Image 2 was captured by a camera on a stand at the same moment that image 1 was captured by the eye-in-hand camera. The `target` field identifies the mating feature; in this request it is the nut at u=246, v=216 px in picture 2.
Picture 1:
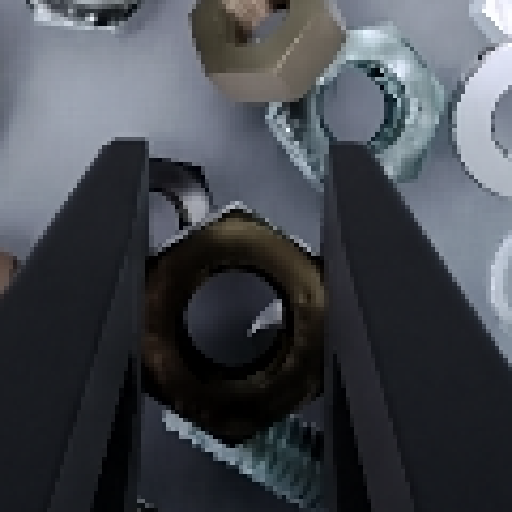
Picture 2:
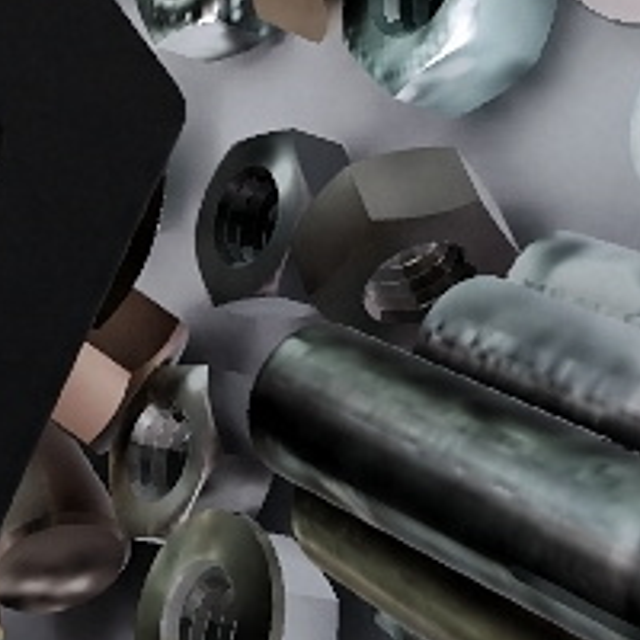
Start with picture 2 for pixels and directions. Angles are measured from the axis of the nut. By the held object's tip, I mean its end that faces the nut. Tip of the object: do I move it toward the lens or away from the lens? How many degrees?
Away from the lens, 6°

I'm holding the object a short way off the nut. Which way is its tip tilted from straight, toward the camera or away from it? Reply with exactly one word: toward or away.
toward

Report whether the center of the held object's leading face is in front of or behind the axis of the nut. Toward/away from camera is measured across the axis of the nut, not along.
in front

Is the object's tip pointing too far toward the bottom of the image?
No

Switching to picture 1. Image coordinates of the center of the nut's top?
[150, 229]

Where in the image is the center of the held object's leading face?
[233, 312]

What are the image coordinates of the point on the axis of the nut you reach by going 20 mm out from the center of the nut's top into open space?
[170, 248]

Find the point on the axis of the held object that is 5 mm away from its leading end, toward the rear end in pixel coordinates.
[234, 321]

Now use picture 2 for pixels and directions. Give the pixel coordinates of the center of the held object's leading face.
[111, 207]

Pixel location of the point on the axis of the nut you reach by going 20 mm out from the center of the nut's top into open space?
[13, 148]

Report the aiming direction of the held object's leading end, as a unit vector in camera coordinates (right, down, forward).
[0.81, 0.22, 0.54]

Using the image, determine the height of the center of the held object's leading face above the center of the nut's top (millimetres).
15.9

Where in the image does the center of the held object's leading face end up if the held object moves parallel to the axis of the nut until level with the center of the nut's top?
[296, 259]

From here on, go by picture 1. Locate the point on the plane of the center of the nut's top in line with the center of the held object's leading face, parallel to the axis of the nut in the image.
[209, 289]
